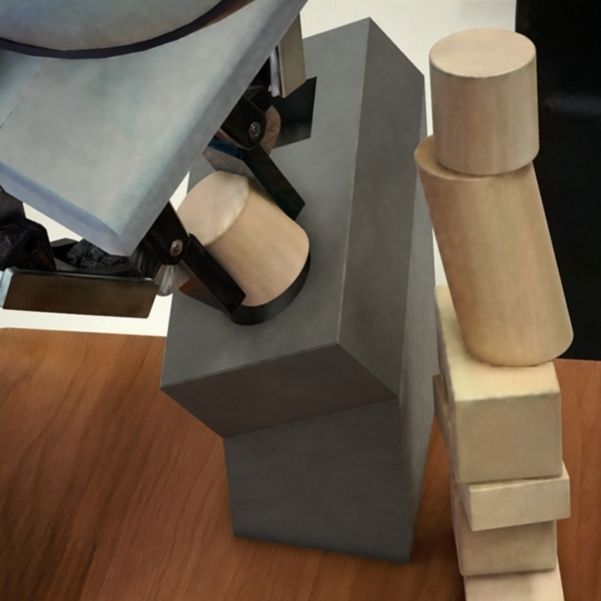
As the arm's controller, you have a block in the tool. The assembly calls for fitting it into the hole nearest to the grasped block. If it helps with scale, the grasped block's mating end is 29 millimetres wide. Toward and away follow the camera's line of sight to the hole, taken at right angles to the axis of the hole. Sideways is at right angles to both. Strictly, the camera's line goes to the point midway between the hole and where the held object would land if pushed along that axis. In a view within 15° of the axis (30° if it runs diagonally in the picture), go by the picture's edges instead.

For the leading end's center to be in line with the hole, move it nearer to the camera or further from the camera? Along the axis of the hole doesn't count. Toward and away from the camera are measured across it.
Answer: Further
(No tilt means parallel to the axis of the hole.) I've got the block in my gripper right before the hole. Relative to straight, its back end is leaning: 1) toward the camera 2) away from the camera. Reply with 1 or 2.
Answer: 2
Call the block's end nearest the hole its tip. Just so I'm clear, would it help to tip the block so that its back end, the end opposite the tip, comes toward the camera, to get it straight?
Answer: Yes
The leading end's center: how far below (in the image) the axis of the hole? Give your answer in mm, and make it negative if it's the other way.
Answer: -4
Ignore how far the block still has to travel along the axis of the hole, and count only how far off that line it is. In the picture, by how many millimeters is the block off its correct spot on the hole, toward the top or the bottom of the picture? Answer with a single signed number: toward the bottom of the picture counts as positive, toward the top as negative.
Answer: -4 mm
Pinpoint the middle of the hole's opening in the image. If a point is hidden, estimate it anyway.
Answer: x=263, y=276
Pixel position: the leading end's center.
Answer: x=271, y=266
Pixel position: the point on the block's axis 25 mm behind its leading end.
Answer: x=218, y=218
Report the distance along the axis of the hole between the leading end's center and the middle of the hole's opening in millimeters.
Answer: 3 mm
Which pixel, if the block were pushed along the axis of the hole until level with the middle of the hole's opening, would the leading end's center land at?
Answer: x=276, y=271
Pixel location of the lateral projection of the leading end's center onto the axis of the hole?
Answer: x=258, y=271
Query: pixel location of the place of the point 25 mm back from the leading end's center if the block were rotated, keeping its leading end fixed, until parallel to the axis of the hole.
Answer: x=223, y=223
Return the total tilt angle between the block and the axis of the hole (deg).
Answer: 8 deg
